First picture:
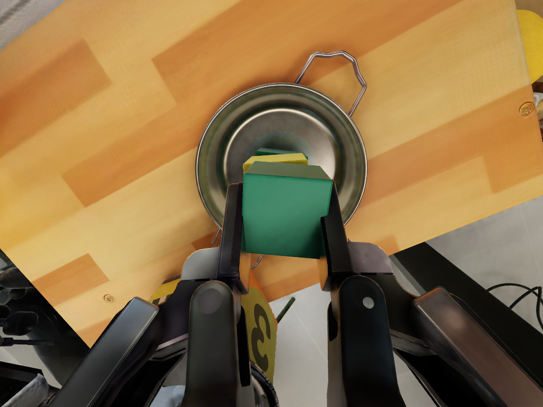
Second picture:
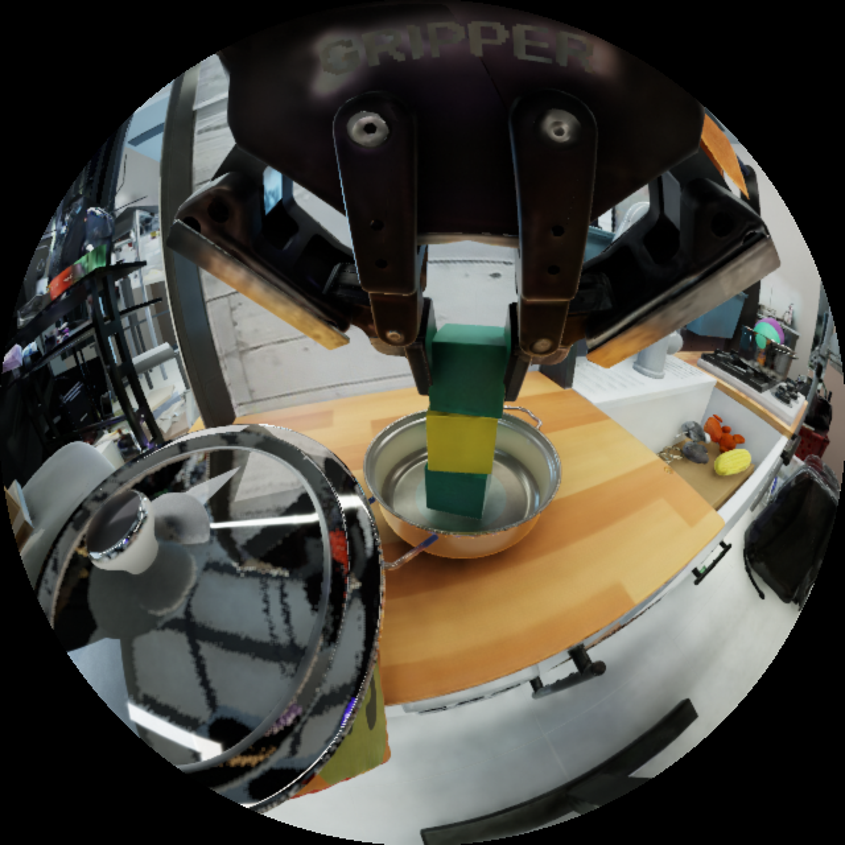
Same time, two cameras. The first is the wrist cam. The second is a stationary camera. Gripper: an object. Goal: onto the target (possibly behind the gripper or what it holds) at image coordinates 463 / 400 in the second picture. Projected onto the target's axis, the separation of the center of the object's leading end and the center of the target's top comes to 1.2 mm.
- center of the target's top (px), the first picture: (276, 193)
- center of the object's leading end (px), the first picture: (284, 195)
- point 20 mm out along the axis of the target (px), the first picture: (275, 207)
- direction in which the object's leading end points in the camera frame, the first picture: [0.05, -0.31, 0.95]
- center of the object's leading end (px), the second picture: (471, 398)
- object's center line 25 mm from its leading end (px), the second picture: (472, 342)
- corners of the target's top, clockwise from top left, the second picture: (434, 384), (494, 387), (498, 419), (424, 415)
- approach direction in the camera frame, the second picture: [0.04, 0.85, 0.53]
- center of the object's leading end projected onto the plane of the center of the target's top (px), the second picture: (470, 400)
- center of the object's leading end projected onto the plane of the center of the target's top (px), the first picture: (284, 194)
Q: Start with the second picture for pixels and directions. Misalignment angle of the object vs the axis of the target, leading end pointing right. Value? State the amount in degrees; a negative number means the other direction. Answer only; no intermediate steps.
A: 0
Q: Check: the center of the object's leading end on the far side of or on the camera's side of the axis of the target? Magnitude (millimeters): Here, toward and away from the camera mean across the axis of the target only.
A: camera's side, 0.7 mm
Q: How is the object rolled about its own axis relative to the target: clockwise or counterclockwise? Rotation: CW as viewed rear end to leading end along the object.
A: clockwise
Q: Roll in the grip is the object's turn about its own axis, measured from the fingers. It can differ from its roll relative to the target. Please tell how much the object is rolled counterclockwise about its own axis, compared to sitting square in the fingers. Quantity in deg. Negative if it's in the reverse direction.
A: -7
